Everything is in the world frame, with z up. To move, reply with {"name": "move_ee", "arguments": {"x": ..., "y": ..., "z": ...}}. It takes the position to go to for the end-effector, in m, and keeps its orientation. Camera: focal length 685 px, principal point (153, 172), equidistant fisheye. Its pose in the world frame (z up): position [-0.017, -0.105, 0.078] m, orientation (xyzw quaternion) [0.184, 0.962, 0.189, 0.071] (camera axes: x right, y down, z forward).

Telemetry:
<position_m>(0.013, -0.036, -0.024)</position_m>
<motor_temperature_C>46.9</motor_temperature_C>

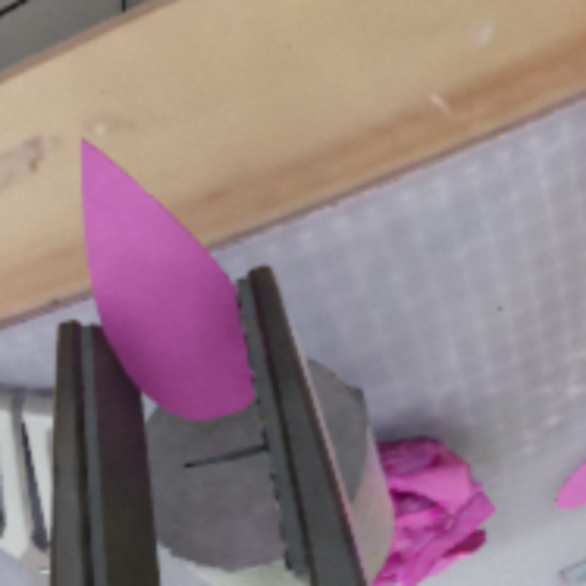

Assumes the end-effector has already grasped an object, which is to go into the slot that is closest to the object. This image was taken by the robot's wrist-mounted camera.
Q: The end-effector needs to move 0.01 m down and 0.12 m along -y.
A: {"name": "move_ee", "arguments": {"x": 0.013, "y": -0.156, "z": -0.034}}

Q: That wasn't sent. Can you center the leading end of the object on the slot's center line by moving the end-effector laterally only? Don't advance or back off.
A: {"name": "move_ee", "arguments": {"x": 0.013, "y": -0.035, "z": -0.022}}
